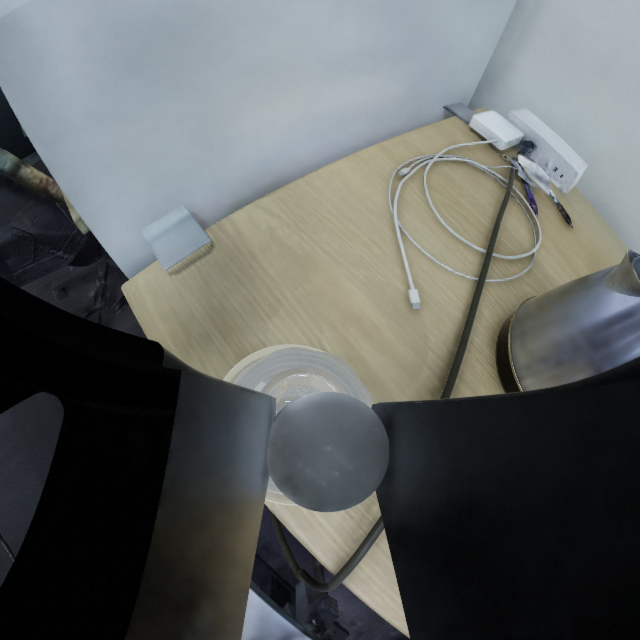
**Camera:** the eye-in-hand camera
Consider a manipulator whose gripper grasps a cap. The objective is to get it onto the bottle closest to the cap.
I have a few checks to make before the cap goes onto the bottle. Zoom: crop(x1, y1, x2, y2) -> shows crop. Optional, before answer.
crop(190, 330, 480, 620)
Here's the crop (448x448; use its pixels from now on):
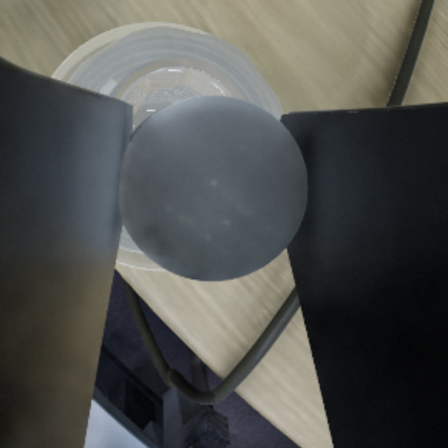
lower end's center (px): (206, 186)
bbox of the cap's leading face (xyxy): [115, 98, 294, 272]
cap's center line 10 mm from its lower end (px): (213, 188)
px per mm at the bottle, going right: 5.7
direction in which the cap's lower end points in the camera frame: [-0.09, 0.36, 0.93]
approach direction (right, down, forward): [-0.10, 0.36, 0.93]
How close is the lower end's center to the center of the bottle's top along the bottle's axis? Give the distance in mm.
Hard to tell when looking along the axis: about 5 to 16 mm. A look from the side would settle it.
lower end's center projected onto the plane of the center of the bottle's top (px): (201, 184)
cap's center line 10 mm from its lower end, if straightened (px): (214, 188)
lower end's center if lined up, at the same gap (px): (183, 122)
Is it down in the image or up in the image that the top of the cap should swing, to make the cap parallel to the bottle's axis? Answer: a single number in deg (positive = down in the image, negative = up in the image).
-0.3
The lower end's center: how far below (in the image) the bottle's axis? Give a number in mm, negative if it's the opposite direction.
10.3
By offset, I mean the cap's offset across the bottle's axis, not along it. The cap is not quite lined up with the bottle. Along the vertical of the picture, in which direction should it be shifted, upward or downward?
Upward
